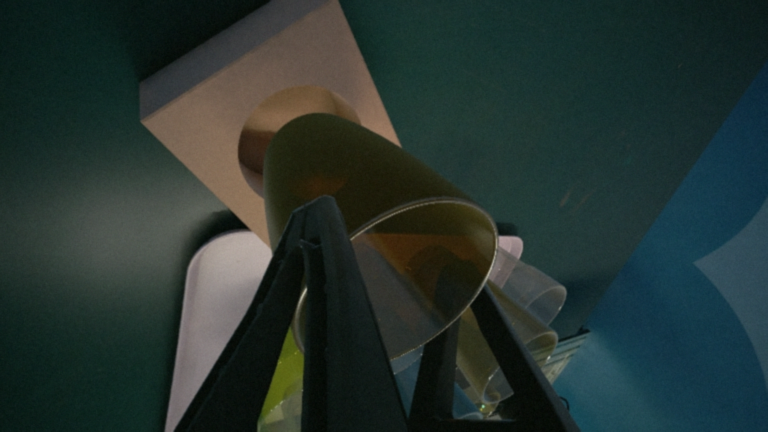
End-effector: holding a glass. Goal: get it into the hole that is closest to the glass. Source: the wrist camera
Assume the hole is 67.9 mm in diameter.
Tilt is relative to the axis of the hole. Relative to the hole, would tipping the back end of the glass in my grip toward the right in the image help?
Yes
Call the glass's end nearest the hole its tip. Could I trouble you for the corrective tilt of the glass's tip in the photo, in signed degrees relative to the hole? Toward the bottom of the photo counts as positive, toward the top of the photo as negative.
+3°
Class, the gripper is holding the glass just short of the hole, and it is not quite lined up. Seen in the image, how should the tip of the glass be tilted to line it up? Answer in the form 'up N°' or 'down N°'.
down 3°
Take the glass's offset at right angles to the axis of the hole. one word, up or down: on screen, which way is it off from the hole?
down
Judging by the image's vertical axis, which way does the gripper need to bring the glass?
Up
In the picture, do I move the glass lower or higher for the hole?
Move it higher in the picture.
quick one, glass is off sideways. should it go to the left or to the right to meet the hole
to the left
